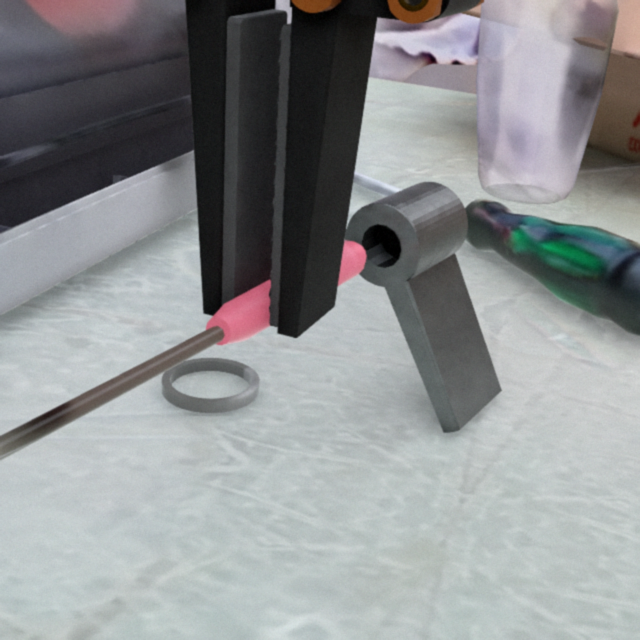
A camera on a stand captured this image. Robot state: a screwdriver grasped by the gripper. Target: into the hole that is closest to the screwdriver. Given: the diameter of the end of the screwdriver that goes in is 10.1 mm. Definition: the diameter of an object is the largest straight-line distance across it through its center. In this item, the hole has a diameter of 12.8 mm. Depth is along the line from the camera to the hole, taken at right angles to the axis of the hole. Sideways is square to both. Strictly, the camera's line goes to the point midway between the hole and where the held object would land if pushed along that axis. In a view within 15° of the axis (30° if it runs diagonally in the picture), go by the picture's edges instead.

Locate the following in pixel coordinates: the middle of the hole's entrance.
(381, 246)
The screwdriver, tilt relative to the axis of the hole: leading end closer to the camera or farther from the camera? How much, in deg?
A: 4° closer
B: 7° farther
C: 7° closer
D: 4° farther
B
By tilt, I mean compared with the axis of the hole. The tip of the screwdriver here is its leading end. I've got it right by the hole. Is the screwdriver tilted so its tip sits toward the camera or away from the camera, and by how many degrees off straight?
Tip away from the camera, 7°
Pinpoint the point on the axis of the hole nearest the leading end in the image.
(352, 260)
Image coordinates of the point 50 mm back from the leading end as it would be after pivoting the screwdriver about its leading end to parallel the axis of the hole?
(243, 310)
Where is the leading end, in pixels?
(354, 255)
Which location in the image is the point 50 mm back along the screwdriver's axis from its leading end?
(264, 302)
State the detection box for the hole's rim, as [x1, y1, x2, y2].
[362, 224, 400, 267]
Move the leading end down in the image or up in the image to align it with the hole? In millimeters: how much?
Down, 1 mm
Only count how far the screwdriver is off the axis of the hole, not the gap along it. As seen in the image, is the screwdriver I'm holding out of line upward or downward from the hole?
upward
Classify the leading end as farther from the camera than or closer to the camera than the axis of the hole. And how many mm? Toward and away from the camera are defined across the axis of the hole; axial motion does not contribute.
Closer, 1 mm
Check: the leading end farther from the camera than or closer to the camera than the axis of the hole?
Closer
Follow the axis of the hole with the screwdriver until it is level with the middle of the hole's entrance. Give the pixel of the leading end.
(383, 240)
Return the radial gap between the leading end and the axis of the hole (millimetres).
2 mm
